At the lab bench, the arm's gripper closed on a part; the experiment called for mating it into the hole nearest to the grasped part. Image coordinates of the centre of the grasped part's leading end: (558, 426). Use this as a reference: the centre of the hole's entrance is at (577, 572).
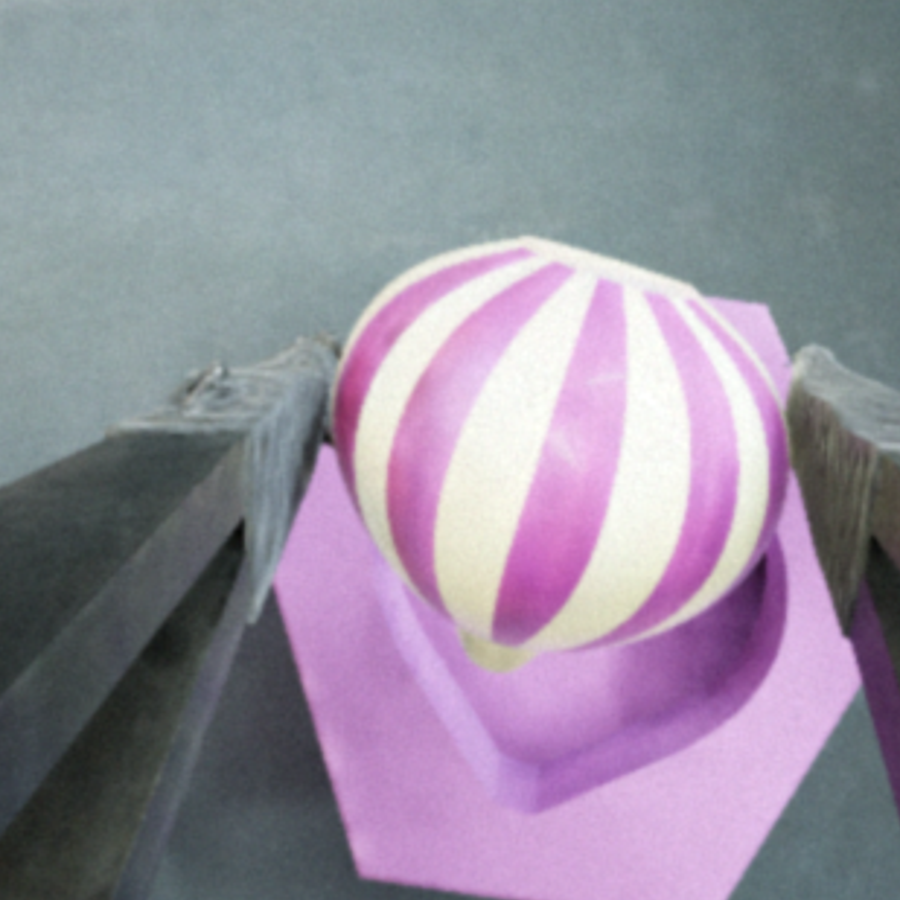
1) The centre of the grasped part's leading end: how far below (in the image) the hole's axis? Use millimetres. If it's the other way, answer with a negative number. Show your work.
Leading end at (558, 426), hole at (577, 572)
Gap along the axis ≈ 28.9 mm
Pushed straight in, it lands at (560, 410)
Its miss has a component of 161.9 px toward the top of the picture
Scale that way ≈ 7.27 px/mm
Offset = 161.9 / 7.27 = 22.3 mm
So: -22.3

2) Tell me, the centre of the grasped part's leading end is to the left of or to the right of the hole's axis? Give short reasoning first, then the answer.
Leading end at (558, 426), hole at (577, 572)
Gap along the axis ≈ 28.9 mm
Pushed straight in, it lands at (560, 410)
Its miss has a component of 17.6 px left
Scale that way ≈ 6.73 px/mm
Offset = 17.6 / 6.73 = 2.6 mm
So: Left

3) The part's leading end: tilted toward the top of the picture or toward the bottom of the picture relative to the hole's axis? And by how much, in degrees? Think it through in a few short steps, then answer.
Leading end at (558, 426)
30 mm back along its center line: (566, 513)
If it were straight, that would be at (555, 451)
The difference has a component of 62.8 px toward the bottom of the picture
At about 10.88 px/mm, that's 62.8 / 10.88 = 5.8 mm
Its rear end leans asin(5.8 / 30) = 11° that way, so its leading end points toward the top of the picture
So: 11° up

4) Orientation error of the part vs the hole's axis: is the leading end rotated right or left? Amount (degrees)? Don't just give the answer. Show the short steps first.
Leading end at (558, 426)
30 mm back along its center line: (566, 513)
If it were straight, that would be at (555, 451)
The difference has a component of 11.3 px right
At about 10.09 px/mm, that's 11.3 / 10.09 = 1.1 mm
Its rear end leans asin(1.1 / 30) = 2° that way, so its leading end points left
So: 2° left
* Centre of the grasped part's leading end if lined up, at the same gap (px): (578, 623)
